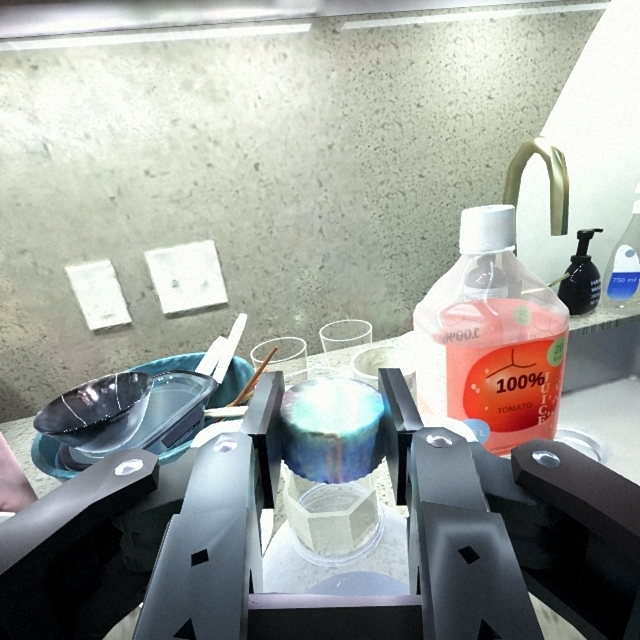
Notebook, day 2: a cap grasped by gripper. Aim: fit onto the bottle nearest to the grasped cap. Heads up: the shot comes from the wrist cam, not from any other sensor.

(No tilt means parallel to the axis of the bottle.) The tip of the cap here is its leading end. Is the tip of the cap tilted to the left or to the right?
The tip is tilted to the left.
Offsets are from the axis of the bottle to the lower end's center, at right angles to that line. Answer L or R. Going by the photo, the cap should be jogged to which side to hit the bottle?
L
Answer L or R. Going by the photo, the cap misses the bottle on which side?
R
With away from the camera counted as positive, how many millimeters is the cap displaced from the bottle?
9.8 mm
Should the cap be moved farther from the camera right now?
No
